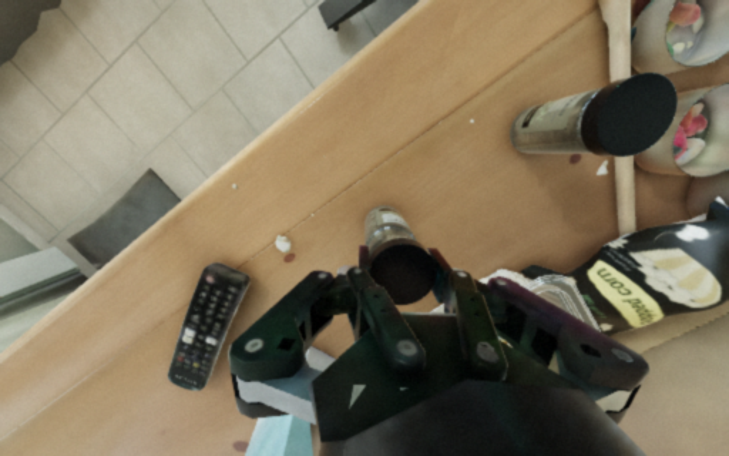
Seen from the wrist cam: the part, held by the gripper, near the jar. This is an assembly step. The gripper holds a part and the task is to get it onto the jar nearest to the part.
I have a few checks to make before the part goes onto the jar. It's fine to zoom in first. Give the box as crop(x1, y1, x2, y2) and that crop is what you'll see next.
crop(320, 170, 470, 320)
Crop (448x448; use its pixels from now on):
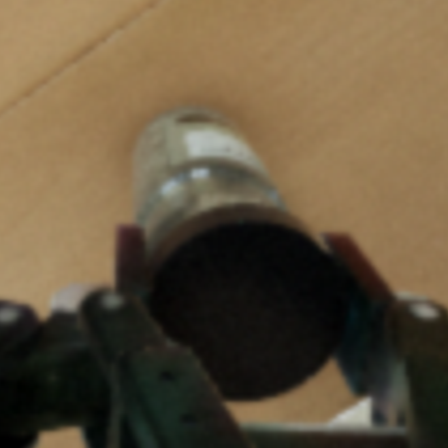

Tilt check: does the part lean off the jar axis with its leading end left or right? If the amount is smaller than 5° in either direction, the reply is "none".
none

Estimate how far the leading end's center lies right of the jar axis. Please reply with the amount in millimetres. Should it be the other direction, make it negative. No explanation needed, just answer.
2.4

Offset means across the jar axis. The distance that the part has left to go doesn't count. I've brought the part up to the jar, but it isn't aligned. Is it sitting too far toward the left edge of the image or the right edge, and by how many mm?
The right edge, 2.4 mm

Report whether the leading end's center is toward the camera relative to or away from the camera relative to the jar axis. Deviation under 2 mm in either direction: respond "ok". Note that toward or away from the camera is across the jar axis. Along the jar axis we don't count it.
away

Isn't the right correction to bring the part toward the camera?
Yes

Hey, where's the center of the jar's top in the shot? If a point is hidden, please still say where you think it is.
(219, 267)

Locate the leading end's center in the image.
(238, 293)

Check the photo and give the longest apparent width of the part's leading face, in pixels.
196

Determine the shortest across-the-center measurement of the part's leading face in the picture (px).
172

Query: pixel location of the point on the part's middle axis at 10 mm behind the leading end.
(246, 315)

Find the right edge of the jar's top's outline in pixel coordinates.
(297, 244)

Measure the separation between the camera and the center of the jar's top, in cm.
16.2 cm

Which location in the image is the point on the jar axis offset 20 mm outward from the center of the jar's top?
(232, 310)

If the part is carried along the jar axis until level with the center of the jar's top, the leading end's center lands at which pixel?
(236, 286)

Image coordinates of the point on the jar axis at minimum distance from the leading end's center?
(221, 273)
